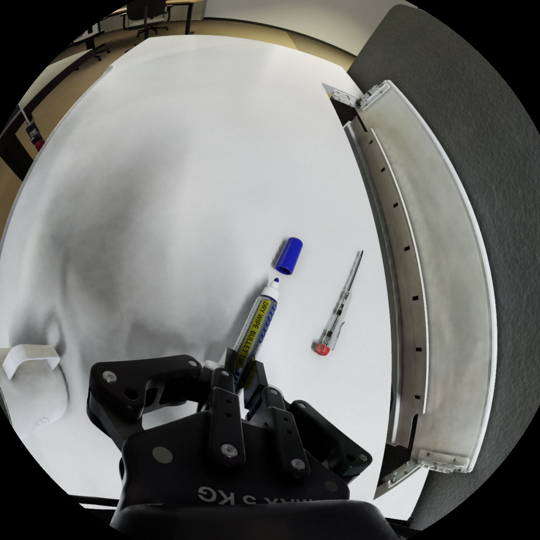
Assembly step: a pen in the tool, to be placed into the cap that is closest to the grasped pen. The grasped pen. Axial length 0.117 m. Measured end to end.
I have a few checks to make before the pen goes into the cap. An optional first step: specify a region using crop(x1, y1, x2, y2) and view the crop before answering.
crop(230, 240, 330, 340)
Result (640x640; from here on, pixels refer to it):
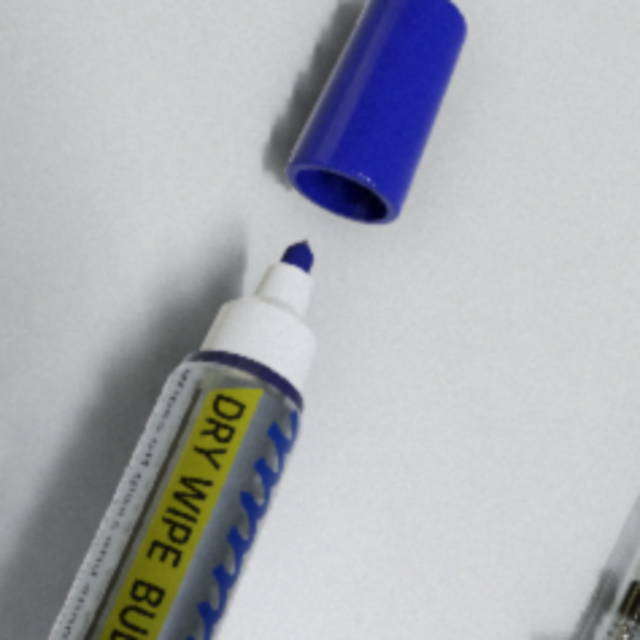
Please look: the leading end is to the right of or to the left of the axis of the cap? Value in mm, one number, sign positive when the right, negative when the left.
-2.2
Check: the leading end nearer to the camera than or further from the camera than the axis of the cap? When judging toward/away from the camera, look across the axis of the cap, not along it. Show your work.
Leading end at (306, 238), cap at (341, 195)
Gap along the axis ≈ 12.2 mm
Pushed straight in, it lands at (338, 167)
Its miss has a component of 24.3 px nearer to the camera
Scale that way ≈ 2.47 px/mm
Offset = 24.3 / 2.47 = 9.8 mm
=> nearer
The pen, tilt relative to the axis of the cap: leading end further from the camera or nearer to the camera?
further
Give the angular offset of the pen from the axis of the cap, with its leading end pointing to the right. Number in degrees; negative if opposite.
-1
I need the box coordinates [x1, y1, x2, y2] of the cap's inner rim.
[295, 168, 387, 220]
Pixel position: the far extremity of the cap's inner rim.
(334, 211)
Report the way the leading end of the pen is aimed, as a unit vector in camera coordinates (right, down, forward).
[0.36, -0.77, 0.53]
